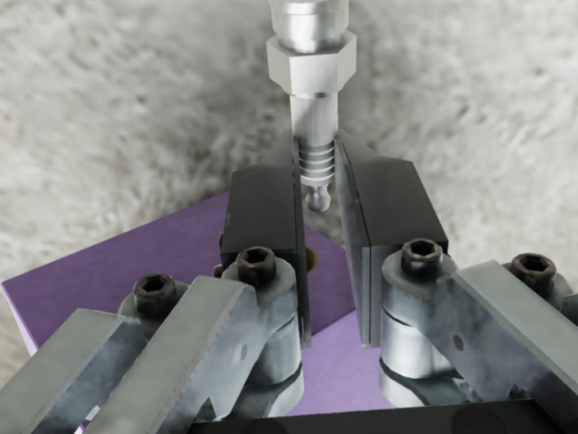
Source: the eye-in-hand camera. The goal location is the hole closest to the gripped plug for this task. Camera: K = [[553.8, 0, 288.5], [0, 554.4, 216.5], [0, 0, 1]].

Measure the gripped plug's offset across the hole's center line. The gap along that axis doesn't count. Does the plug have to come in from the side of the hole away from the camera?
Yes
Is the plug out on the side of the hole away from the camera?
Yes
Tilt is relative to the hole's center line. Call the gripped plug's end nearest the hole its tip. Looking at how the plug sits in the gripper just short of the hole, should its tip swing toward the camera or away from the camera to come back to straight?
Its tip should swing 9° toward the camera.
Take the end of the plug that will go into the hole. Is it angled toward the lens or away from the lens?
Away from the lens
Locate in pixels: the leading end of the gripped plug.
[318, 205]
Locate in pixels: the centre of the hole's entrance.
[285, 260]
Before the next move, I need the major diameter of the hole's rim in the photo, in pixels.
60
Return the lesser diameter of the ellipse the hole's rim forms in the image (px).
36
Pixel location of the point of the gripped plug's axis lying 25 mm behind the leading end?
[314, 119]
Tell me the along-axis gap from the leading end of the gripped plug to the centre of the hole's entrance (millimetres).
15.5
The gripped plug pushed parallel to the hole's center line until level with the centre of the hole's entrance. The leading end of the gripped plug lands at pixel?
[319, 254]
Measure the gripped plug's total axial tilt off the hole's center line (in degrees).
9
